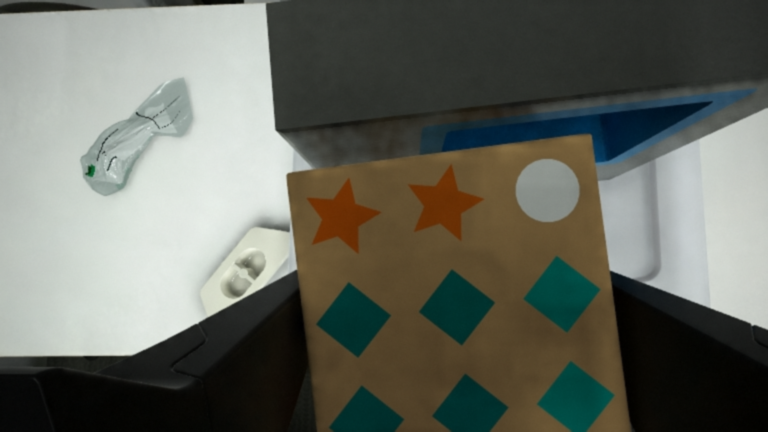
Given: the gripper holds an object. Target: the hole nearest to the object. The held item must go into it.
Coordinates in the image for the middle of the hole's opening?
(543, 149)
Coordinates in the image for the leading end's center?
(428, 167)
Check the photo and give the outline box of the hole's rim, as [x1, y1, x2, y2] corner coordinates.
[433, 100, 718, 180]
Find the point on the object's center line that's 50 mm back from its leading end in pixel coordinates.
(453, 371)
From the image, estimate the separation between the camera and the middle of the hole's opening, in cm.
14.5 cm
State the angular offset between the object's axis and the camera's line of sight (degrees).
84 deg
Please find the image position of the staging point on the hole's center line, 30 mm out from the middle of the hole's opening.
(558, 254)
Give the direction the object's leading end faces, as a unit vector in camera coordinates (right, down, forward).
[-0.12, -0.99, 0.02]
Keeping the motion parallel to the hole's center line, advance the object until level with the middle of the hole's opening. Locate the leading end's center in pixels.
(425, 145)
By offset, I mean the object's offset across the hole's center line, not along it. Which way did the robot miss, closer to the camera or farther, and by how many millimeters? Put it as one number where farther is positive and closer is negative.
-26 mm
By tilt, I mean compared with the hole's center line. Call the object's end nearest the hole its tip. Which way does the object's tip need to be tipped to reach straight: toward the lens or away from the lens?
Away from the lens, by 6°.
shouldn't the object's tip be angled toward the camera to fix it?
no
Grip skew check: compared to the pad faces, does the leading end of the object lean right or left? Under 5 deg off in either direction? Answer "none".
Left
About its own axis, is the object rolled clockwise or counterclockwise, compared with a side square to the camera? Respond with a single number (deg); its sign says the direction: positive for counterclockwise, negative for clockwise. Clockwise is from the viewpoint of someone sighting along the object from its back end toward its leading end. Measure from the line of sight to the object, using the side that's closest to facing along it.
-4
